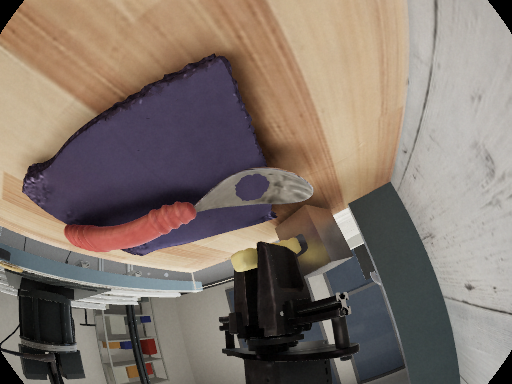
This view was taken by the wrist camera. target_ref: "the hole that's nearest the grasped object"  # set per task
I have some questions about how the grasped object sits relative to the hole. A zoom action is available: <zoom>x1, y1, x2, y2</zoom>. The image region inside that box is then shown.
<zoom>240, 200, 340, 300</zoom>
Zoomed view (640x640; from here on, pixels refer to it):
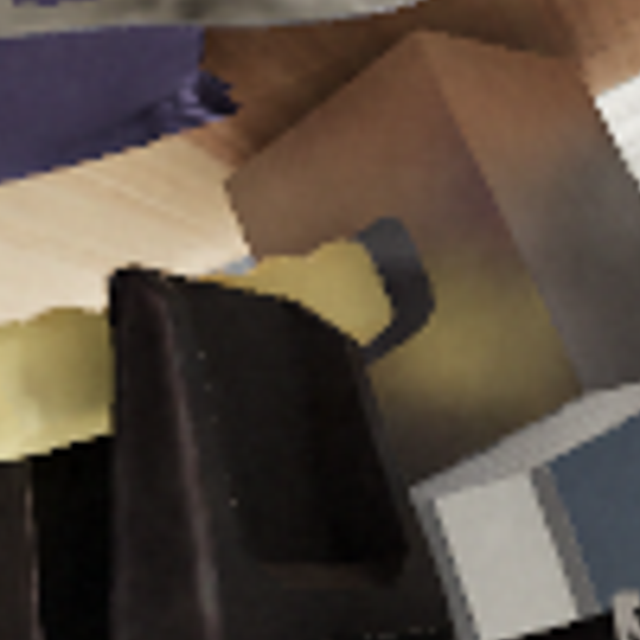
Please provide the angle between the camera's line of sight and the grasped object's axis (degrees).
37
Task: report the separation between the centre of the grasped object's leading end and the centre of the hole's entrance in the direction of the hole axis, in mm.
2
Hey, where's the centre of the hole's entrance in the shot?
x=369, y=295
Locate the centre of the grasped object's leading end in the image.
x=345, y=301
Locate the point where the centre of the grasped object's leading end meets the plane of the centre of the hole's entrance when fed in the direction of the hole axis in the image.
x=354, y=300
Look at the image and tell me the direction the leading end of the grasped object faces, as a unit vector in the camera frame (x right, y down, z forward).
[0.72, 0.04, 0.69]
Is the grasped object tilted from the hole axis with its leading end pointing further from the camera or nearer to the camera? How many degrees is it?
1° further
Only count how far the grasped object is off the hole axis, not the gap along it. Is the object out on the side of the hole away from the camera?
Yes
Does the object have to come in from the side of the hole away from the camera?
Yes
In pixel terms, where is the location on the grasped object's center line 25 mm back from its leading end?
x=202, y=339
